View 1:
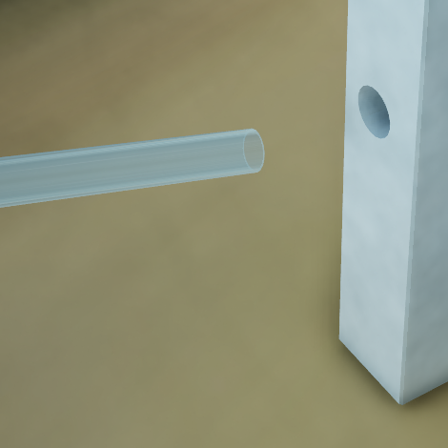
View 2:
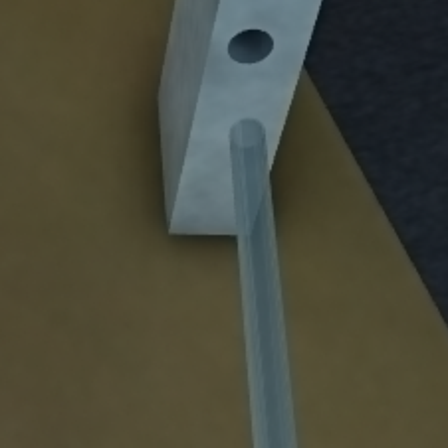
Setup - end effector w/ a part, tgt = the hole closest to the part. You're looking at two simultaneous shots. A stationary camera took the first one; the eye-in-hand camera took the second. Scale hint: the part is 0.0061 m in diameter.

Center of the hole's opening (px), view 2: [250, 46]
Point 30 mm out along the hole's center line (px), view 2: [264, 183]
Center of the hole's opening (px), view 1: [373, 112]
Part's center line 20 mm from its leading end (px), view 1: [116, 167]
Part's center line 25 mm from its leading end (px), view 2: [255, 227]
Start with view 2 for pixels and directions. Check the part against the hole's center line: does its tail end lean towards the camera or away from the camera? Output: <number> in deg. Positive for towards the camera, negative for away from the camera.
13
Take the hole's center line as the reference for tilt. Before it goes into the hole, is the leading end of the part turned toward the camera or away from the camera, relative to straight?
away
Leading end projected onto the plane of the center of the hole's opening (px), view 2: [238, 48]
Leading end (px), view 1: [253, 150]
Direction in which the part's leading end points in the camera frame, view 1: [0.78, -0.09, 0.62]
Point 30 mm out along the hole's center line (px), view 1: [187, 182]
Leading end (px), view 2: [247, 133]
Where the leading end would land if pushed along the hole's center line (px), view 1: [366, 108]
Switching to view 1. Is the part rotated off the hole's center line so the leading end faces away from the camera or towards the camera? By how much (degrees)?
Away, 6°
